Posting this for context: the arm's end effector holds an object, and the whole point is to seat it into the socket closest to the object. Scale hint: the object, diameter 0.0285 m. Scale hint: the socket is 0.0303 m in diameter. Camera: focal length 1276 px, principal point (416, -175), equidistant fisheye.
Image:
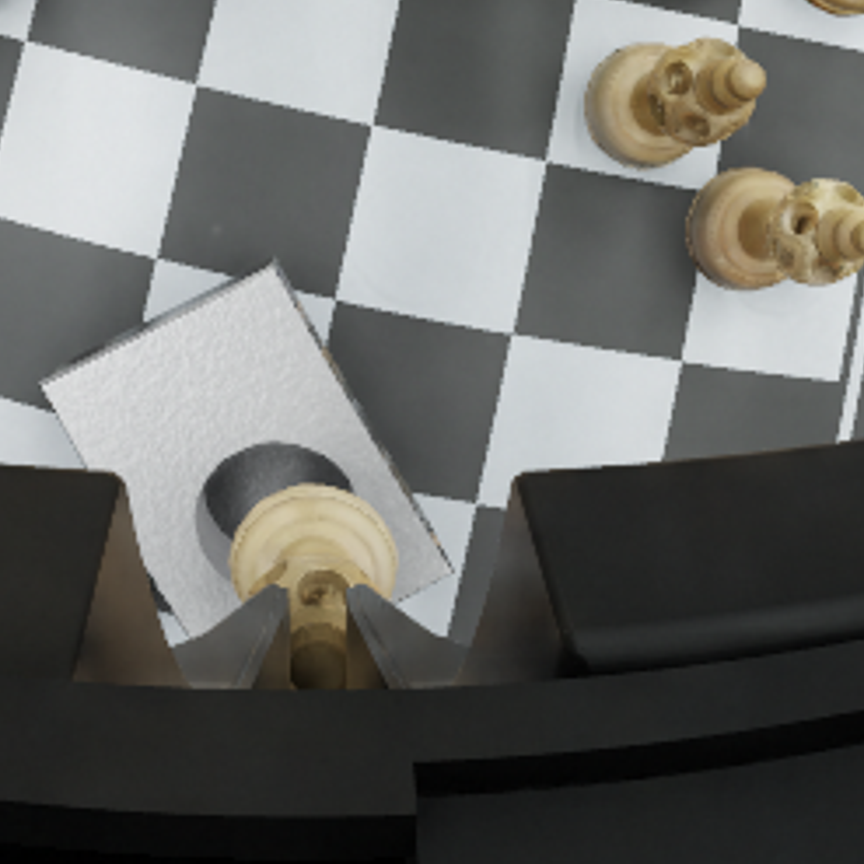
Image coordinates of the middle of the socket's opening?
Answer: (277, 521)
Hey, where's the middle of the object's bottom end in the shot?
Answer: (313, 563)
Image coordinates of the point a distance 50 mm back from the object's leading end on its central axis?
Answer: (316, 637)
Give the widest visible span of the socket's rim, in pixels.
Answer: 167 px
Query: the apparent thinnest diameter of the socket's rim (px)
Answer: 156 px
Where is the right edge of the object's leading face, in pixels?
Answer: (398, 562)
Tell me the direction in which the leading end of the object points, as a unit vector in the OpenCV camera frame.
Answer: [-0.09, 0.36, 0.93]
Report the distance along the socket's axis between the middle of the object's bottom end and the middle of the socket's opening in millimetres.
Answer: Unclear when looking along the axis: about 9 to 34 mm. A side view would help.
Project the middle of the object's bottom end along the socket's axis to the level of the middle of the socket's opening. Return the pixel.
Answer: (310, 541)
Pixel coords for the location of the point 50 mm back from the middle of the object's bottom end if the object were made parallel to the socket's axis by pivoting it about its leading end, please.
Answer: (324, 659)
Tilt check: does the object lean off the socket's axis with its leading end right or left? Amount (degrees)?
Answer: right, 1°
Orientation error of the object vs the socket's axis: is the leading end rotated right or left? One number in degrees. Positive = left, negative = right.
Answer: -1
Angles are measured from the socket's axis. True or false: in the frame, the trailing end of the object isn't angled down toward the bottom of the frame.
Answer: True
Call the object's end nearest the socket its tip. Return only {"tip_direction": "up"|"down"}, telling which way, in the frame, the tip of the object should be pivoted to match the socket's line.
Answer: {"tip_direction": "up"}
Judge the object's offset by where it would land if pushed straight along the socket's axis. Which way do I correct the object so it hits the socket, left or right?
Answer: left
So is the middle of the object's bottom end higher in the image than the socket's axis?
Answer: no
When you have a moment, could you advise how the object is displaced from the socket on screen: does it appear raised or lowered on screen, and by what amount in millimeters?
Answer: Lowered, 3.9 mm
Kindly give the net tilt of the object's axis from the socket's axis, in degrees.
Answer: 4°
